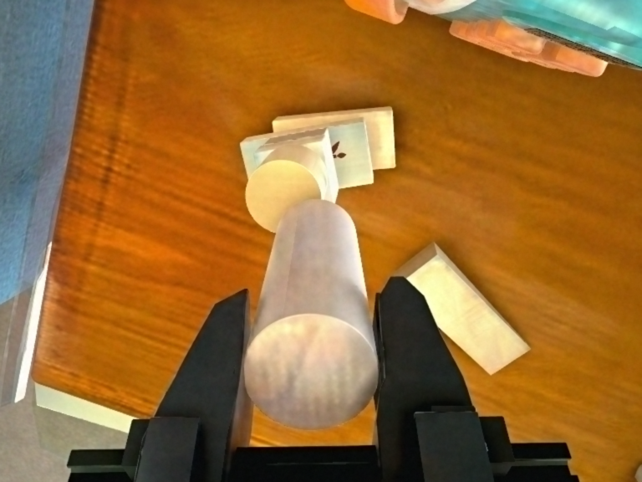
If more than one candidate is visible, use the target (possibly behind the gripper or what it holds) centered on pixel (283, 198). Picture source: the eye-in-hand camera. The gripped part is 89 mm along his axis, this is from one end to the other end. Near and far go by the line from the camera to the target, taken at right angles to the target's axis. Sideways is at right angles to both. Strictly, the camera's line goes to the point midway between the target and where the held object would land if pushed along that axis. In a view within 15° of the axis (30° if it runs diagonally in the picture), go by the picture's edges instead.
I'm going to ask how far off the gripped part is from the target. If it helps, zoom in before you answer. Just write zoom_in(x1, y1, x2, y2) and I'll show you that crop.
zoom_in(160, 140, 490, 470)
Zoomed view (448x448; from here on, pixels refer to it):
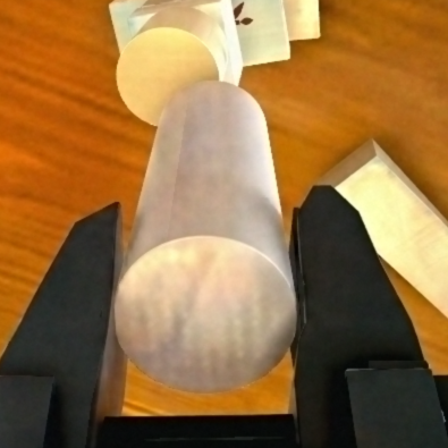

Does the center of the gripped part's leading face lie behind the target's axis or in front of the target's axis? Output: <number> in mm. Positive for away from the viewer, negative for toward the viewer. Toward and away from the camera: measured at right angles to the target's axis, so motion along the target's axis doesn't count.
6.7

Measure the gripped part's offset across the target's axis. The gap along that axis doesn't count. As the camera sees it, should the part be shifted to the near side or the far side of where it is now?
the near side

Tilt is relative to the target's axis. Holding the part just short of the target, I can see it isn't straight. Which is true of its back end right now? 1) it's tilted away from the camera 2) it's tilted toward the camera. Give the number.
2

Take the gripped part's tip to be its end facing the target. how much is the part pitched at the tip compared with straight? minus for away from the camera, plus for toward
-3°

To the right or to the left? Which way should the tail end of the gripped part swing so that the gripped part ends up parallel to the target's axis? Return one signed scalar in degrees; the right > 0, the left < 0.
-4
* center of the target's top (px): (167, 79)
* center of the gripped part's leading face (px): (212, 132)
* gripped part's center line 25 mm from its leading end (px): (211, 167)
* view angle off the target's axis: 19°

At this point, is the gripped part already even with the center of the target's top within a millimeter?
no
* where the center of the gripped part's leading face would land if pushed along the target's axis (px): (215, 122)
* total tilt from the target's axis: 5°
